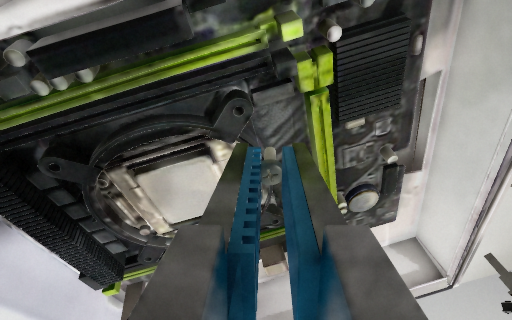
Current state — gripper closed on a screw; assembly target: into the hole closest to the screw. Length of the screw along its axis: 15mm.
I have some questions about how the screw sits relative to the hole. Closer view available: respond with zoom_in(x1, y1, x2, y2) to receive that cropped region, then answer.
zoom_in(170, 50, 310, 190)
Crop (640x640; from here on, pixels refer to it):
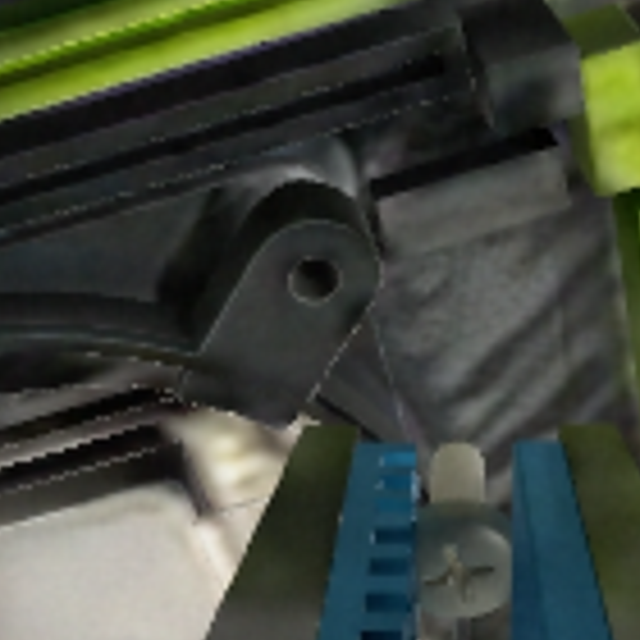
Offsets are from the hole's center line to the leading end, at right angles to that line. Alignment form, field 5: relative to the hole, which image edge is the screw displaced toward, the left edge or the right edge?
Right edge
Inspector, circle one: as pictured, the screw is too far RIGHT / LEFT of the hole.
Right
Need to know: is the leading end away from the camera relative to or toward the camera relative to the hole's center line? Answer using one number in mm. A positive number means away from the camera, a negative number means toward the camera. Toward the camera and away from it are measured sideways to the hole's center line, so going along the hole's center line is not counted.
3.9
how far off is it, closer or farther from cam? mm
farther, 3.9 mm
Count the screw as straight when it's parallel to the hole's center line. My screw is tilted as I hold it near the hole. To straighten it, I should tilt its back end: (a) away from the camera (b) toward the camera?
a
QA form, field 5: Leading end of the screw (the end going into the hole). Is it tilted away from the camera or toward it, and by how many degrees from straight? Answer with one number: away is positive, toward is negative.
13°
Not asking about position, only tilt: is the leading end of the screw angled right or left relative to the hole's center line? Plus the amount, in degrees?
9 degrees right
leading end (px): (457, 462)
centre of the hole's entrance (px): (315, 280)
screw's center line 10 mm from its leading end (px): (458, 532)
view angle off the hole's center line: 32 degrees
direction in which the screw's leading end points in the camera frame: [0.04, -0.51, 0.86]
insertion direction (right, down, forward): [-0.17, -0.64, 0.75]
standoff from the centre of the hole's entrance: 24.2 mm
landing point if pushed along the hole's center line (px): (401, 294)
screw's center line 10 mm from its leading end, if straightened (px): (487, 551)
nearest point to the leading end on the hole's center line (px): (356, 450)
